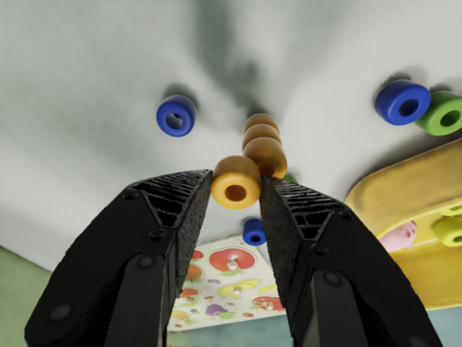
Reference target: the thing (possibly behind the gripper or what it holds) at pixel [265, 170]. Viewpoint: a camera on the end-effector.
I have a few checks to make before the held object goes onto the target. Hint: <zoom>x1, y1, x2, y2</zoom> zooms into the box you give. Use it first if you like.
<zoom>150, 90, 340, 280</zoom>
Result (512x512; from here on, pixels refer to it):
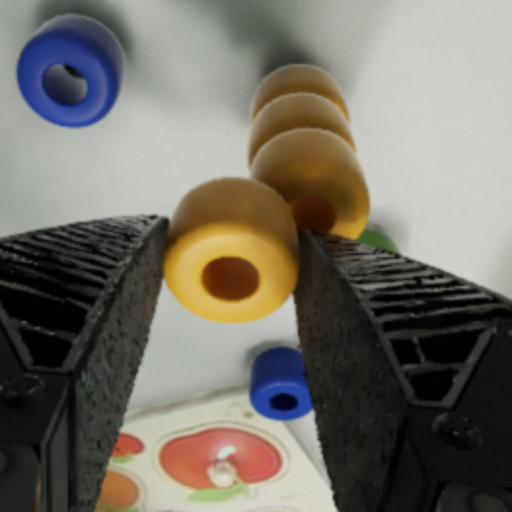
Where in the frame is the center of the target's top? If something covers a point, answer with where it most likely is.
[309, 218]
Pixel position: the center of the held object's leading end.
[232, 223]
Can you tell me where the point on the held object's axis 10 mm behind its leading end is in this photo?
[231, 251]
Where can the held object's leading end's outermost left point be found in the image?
[174, 226]
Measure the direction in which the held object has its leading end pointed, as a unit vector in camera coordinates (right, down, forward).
[0.05, -0.59, 0.81]
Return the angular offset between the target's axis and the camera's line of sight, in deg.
36
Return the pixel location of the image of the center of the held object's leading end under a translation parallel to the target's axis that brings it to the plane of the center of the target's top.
[232, 220]
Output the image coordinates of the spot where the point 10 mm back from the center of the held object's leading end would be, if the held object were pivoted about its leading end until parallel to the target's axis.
[231, 251]
